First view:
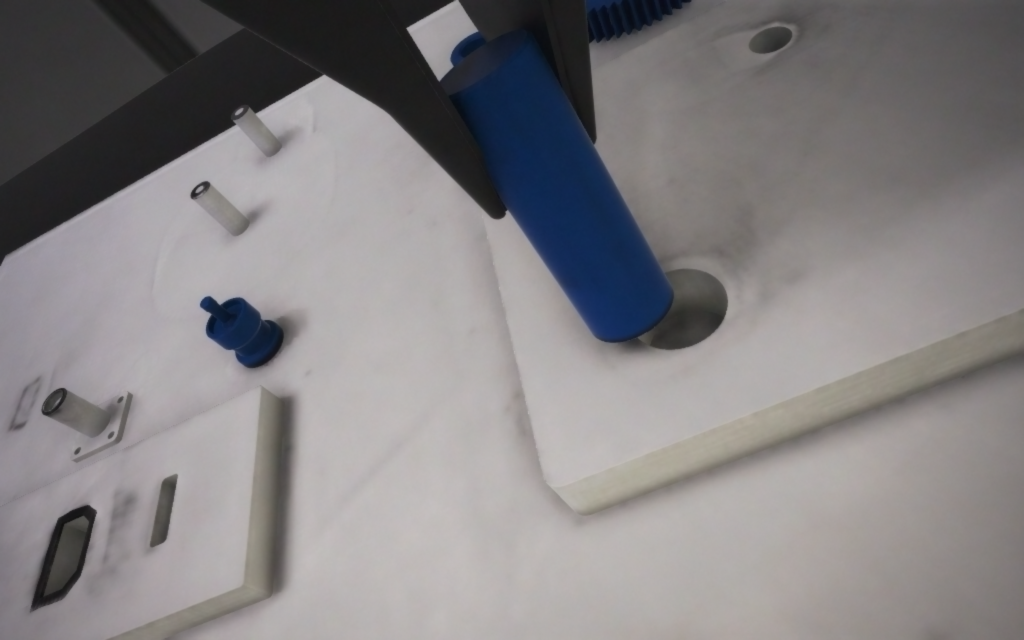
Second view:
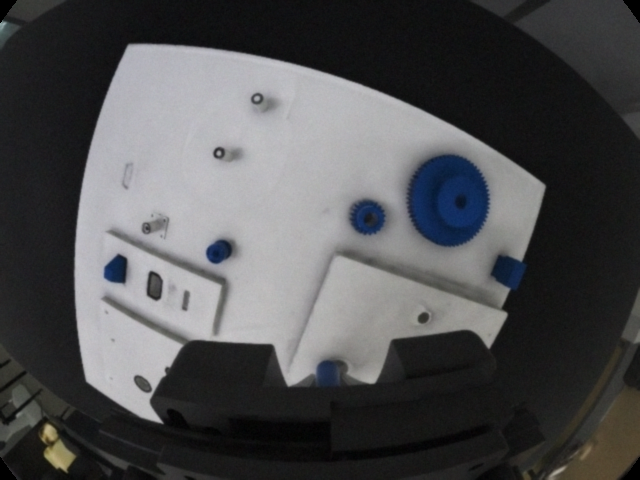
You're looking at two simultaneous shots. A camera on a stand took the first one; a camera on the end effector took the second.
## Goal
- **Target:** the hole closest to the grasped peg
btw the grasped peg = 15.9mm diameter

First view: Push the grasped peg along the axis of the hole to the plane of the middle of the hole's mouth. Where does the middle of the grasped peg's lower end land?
(637, 323)
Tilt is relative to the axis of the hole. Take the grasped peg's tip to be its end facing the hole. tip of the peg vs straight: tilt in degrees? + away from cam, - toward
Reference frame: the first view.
-13°
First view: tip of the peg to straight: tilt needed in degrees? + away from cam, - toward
+13°
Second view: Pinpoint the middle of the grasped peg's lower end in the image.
(327, 369)
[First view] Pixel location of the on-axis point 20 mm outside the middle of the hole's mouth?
(646, 233)
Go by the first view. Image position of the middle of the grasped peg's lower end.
(631, 310)
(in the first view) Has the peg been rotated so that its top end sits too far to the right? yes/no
no
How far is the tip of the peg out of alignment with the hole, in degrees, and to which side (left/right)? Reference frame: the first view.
5 degrees, right
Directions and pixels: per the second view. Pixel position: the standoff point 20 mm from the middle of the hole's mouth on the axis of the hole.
(337, 386)
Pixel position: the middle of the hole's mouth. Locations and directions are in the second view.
(336, 369)
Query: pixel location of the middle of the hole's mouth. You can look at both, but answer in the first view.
(676, 307)
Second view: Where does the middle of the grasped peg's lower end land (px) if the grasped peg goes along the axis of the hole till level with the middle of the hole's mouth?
(327, 366)
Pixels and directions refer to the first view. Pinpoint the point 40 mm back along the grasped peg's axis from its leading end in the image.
(513, 119)
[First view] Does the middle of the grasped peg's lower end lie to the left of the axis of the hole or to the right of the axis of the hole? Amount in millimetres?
Left, 7.3 mm
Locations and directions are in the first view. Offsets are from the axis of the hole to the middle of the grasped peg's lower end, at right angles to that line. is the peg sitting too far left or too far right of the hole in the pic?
too far left
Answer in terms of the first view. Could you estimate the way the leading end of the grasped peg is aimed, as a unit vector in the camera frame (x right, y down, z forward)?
[0.51, 0.67, 0.53]
